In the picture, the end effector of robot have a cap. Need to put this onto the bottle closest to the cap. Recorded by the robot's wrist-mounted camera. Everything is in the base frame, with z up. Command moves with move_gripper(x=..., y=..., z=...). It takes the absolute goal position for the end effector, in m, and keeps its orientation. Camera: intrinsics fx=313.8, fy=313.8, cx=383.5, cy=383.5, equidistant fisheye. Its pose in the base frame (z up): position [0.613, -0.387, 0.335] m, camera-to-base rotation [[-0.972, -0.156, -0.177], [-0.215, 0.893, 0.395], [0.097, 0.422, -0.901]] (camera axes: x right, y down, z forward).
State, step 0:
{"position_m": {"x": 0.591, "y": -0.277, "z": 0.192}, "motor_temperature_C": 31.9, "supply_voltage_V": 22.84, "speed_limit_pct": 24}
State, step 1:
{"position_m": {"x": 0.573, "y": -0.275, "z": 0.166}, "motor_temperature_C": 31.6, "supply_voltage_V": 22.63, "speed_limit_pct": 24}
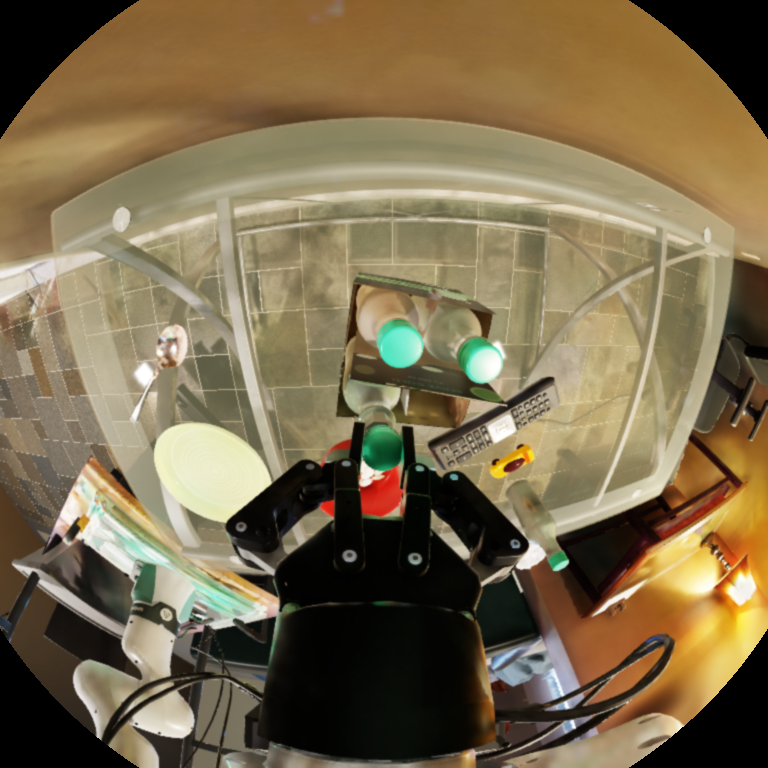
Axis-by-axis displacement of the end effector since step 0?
{"x": -0.018, "y": 0.002, "z": -0.026}
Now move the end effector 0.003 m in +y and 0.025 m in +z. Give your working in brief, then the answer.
Now at {"x": 0.573, "y": -0.275, "z": 0.166}
Move by {"x": 0.000, "y": 0.003, "z": 0.025}
x: 0.573 + 0.000 = 0.573
y: -0.275 + 0.003 = -0.272
z: 0.166 + 0.025 = 0.191
Answer: move_gripper(x=0.573, y=-0.272, z=0.191)
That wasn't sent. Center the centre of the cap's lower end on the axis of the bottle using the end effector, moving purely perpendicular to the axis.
move_gripper(x=0.576, y=-0.279, z=0.166)
